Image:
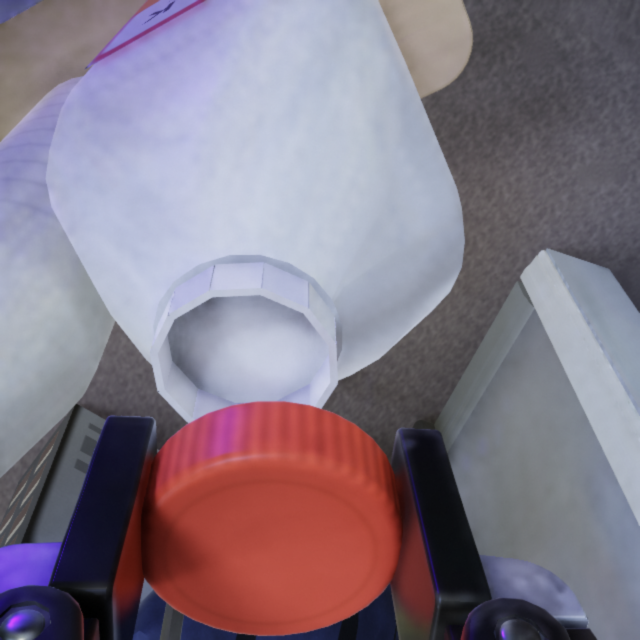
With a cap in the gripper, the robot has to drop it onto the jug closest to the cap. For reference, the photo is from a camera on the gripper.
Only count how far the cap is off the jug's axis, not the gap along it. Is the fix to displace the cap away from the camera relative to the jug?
No
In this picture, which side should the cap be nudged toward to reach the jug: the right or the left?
It should be nudged toward the left.
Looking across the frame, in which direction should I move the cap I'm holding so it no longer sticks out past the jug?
To the left.
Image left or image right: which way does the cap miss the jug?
Image right
